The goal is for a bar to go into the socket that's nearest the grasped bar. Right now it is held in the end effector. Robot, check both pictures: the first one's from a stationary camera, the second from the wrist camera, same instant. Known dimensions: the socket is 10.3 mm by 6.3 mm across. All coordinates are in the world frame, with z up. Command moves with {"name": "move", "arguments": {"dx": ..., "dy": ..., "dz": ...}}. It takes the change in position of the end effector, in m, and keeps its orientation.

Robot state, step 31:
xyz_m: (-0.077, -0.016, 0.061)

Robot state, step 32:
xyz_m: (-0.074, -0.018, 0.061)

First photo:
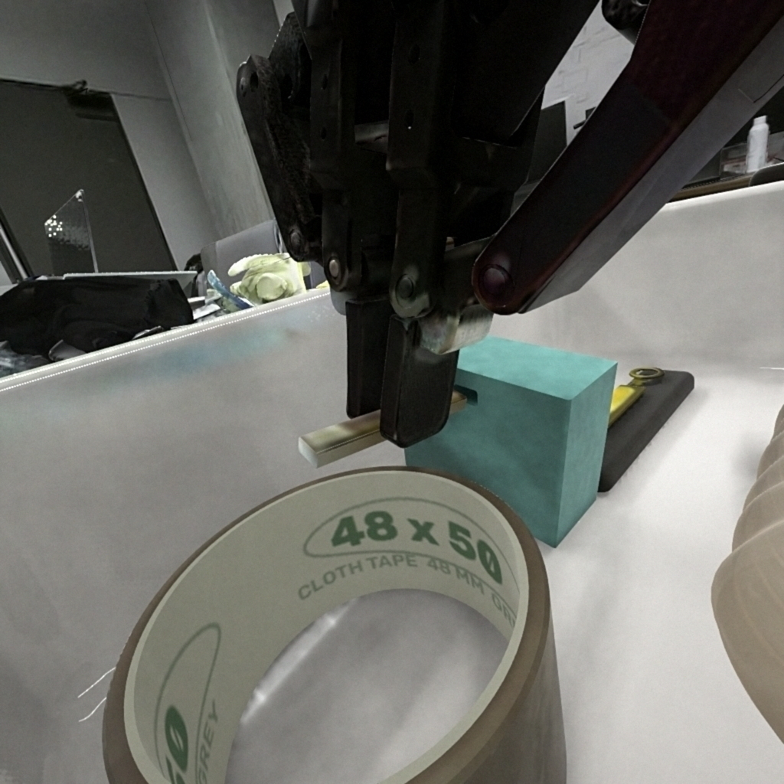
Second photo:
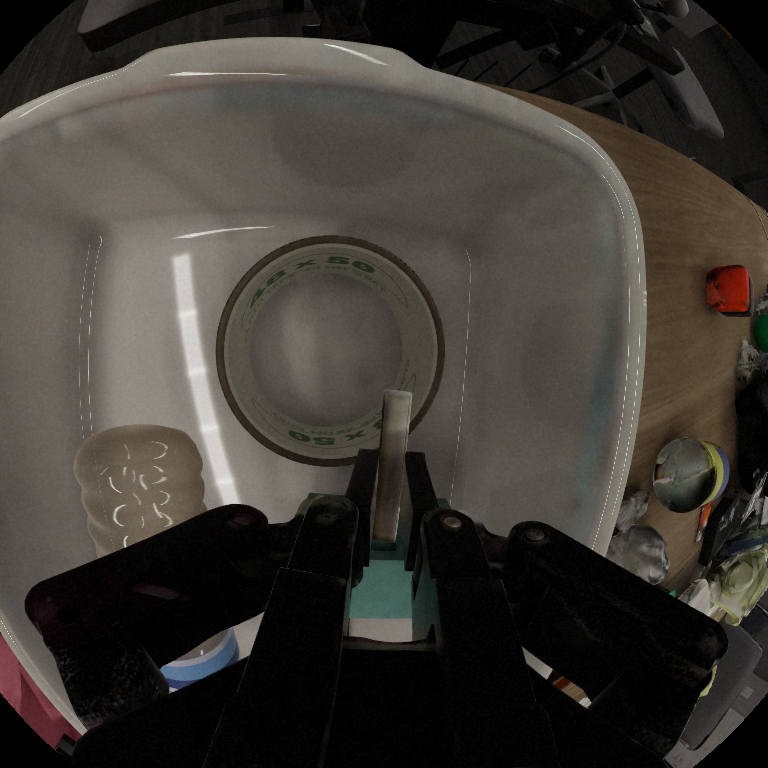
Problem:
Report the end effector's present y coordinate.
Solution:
-0.018 m

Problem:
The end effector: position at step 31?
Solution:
(-0.077, -0.016, 0.061)
